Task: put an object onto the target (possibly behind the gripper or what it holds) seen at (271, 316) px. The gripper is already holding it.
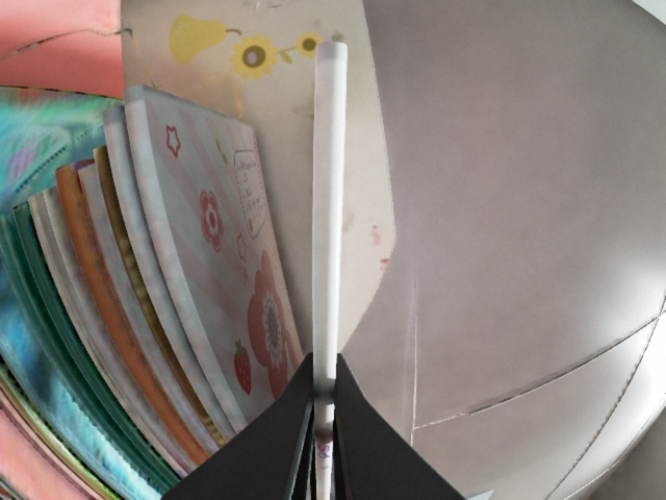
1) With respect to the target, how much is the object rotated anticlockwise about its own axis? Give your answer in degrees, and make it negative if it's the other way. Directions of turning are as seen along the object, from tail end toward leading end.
2
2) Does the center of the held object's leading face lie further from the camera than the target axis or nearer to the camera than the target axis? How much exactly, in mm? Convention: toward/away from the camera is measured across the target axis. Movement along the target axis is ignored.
Hard to tell from this view: probably between 7 mm nearer and 6 mm further. I'd look again from closer, or from another side.
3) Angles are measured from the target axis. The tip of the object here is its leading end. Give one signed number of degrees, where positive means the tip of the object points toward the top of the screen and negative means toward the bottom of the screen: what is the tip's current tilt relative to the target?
11
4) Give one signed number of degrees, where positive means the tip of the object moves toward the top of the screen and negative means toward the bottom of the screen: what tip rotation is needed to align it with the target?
-11
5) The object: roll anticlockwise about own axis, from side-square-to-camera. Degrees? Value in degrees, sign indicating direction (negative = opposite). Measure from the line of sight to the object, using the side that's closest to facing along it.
32
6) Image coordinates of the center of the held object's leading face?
(322, 307)
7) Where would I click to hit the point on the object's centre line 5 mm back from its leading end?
(331, 308)
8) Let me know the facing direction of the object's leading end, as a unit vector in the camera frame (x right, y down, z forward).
[-1.00, -0.03, -0.01]
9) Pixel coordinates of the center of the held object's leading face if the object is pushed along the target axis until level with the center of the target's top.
(271, 315)
